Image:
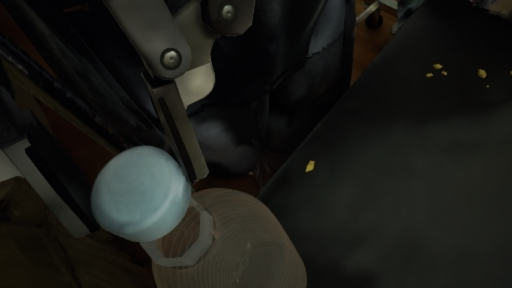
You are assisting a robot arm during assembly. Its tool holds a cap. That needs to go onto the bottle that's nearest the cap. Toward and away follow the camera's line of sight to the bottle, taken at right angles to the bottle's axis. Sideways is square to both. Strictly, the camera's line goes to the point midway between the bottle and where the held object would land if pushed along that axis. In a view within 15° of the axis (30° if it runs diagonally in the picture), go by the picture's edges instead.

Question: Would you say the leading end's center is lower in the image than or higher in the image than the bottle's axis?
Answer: higher
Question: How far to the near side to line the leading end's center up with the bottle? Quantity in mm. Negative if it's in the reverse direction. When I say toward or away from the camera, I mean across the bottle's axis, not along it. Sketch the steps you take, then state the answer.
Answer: Leading end at (151, 198), bottle at (172, 227)
Gap along the axis ≈ 4.1 mm
Pushed straight on, it lands at (156, 202)
Its miss has a component of 26.6 px to the far side
Scale that way ≈ 2.44 px/mm
Offset = 26.6 / 2.44 = 10.9 mm
So: +10.9
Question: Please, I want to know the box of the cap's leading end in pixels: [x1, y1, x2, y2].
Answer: [111, 159, 191, 242]
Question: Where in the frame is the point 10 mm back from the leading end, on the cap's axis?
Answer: (136, 188)
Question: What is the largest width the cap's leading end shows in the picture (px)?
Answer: 91 px
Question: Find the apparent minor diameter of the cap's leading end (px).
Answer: 71 px
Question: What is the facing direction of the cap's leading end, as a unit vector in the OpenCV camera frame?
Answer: [0.20, 0.47, 0.86]
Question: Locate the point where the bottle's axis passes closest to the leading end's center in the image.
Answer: (166, 224)
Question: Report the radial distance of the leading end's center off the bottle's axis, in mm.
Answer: 11.7 mm
